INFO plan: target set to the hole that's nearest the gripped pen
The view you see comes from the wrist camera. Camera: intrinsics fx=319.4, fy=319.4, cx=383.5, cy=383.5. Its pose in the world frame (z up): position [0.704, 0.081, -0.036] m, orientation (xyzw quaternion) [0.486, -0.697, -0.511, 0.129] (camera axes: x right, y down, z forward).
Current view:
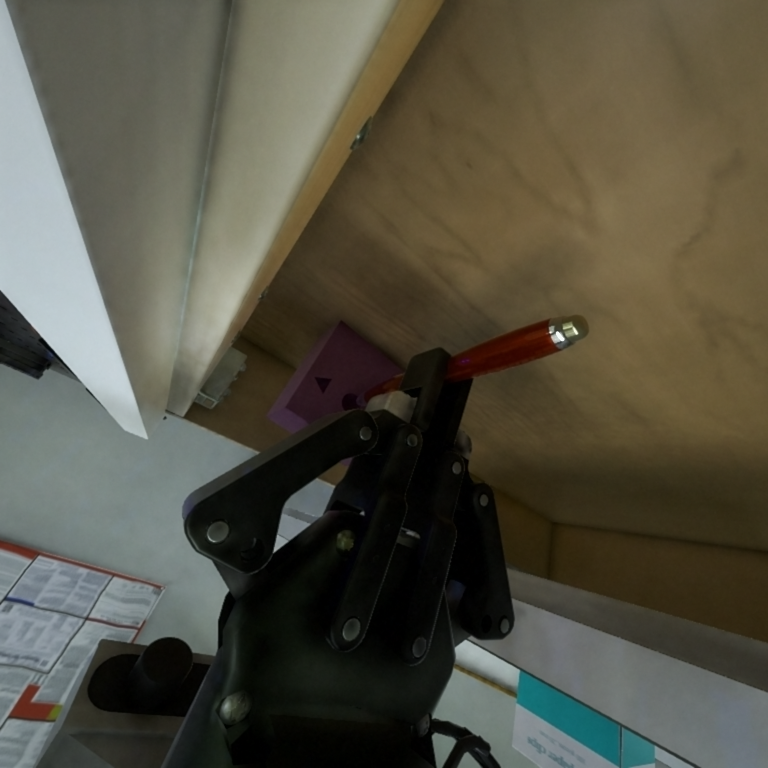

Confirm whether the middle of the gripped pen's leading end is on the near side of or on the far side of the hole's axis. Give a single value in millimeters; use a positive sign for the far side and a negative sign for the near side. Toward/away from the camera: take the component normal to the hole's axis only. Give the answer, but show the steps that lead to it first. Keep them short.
Leading end at (358, 401), hole at (351, 403)
Gap along the axis ≈ 2.6 mm
Pushed straight in, it lands at (356, 402)
Its miss has a component of 5.0 px to the far side
Scale that way ≈ 1.35 px/mm
Offset = 5.0 / 1.35 = 3.7 mm
=> 3.7
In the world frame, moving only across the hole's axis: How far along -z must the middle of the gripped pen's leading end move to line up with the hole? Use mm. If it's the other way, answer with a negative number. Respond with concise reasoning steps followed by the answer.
Move toward the bottom of the picture ≈ -0.3 mm, along [-0.65, -0.26, 0.71]
Move to the far side ≈ -3.7 mm, along [-0.66, -0.26, -0.70]
z: -0.3 × 0.71 + -3.7 × -0.7 = 2.4 mm
=> -2.4
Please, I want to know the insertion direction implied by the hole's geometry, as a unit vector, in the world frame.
[-0.37, 0.93, 0.00]
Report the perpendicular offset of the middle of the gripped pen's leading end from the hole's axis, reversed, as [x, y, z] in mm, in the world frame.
[2.6, 1.0, 2.4]
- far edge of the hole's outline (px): (360, 400)
